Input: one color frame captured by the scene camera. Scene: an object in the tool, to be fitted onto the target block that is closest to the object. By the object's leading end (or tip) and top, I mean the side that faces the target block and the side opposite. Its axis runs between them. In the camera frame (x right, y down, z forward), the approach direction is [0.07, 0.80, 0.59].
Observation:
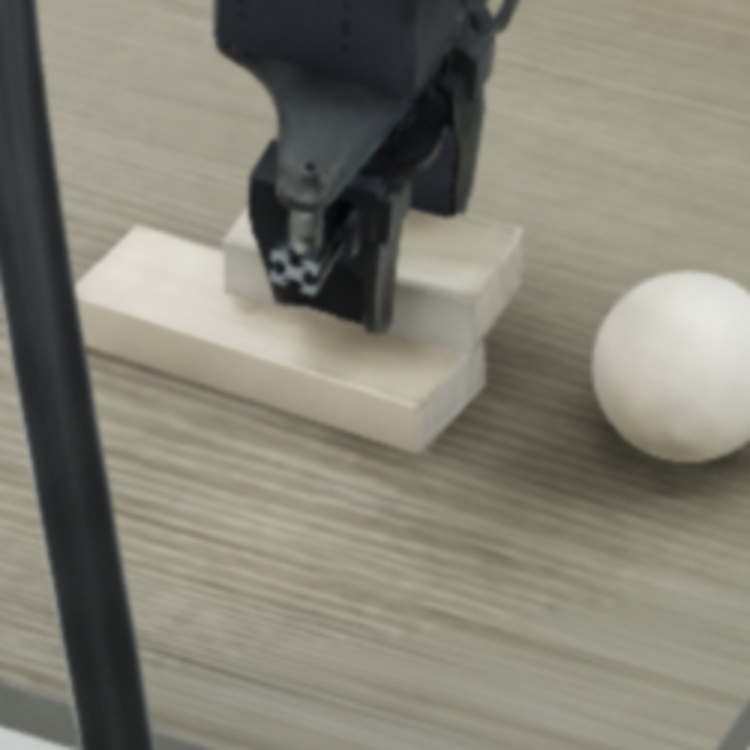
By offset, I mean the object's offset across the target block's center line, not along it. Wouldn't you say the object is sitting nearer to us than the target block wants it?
No
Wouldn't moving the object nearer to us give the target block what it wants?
Yes
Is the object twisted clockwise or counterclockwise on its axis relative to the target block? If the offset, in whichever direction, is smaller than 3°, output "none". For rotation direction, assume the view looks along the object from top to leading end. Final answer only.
counterclockwise
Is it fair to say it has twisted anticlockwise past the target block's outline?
Yes
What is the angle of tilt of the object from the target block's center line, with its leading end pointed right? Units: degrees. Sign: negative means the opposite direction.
-2
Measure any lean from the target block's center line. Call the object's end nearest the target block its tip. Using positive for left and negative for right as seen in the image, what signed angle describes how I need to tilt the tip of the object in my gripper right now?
-2°
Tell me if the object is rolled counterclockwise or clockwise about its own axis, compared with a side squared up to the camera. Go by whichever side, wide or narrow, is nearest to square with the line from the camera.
clockwise
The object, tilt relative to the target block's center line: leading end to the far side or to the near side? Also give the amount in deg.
0°
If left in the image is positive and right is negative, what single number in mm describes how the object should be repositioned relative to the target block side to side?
+22.3 mm
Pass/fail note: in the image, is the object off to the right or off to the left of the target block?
Off to the right
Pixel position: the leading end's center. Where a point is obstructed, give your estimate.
(373, 287)
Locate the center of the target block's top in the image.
(274, 313)
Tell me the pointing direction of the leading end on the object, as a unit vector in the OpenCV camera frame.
[0.03, 0.80, 0.60]
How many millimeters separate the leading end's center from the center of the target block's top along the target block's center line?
2.1 mm
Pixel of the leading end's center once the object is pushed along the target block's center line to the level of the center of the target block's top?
(373, 295)
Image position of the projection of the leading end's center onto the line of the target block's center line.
(273, 306)
